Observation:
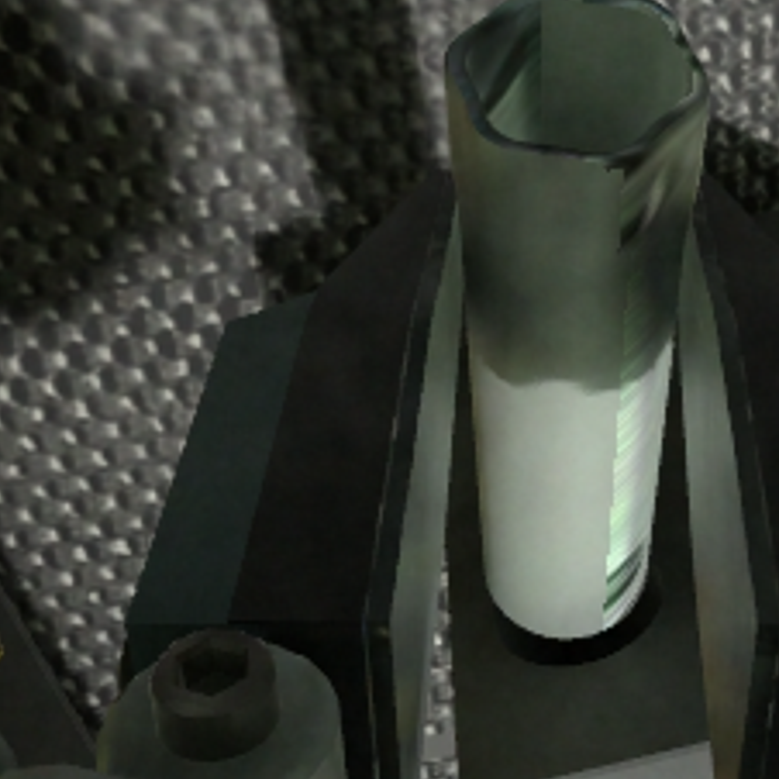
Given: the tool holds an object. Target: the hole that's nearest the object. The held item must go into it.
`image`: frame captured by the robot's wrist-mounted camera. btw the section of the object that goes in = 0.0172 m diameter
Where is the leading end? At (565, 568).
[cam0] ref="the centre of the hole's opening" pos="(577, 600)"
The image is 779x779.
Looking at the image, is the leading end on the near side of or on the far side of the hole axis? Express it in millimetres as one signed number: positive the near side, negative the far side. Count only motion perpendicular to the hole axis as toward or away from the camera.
0.4

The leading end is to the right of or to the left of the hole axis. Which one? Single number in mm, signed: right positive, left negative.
-0.2

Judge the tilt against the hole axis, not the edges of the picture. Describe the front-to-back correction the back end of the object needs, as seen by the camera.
Leaning away from the camera

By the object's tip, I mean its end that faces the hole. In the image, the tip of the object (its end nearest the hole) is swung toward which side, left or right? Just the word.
left

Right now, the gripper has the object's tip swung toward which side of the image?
Left
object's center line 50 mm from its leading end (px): (571, 276)
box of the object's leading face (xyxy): [485, 498, 645, 642]
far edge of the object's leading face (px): (549, 500)
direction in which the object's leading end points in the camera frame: [-0.02, 0.56, 0.83]
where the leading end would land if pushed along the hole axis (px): (576, 603)
